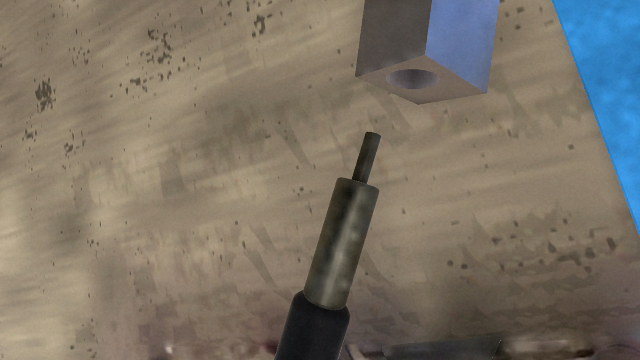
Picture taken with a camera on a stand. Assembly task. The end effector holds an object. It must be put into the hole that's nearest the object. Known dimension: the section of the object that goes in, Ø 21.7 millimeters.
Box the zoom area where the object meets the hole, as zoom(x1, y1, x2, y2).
zoom(280, 30, 550, 300)
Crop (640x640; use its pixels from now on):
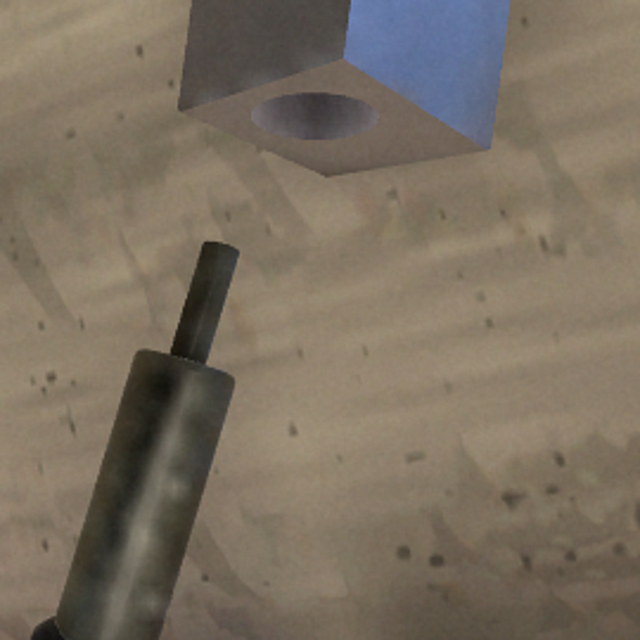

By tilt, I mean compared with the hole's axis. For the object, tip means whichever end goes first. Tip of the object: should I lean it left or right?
Left.

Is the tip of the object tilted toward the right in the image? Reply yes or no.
yes

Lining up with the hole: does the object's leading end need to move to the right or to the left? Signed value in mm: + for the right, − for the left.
14.6

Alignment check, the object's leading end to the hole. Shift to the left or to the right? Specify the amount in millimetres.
14.6 mm right

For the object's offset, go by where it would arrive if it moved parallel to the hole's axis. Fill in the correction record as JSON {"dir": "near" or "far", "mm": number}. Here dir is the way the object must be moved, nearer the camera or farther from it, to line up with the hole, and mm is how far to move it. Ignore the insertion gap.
{"dir": "near", "mm": 7.0}

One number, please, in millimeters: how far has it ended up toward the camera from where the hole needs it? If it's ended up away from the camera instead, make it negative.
-7.0 mm

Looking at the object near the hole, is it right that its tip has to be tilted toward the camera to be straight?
Yes

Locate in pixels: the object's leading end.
(221, 246)

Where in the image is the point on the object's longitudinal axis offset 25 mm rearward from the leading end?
(187, 360)

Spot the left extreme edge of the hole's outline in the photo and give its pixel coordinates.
(250, 115)

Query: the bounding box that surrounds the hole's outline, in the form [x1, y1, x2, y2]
[251, 92, 378, 139]

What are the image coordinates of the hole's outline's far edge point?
(307, 139)

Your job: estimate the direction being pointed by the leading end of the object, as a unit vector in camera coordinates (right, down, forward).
[0.29, -0.96, 0.02]

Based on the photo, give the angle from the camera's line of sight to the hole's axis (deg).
69

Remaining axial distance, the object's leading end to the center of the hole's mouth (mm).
25.3 mm

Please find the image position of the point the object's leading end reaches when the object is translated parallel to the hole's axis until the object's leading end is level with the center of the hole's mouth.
(237, 127)

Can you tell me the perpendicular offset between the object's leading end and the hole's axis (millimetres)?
16.2
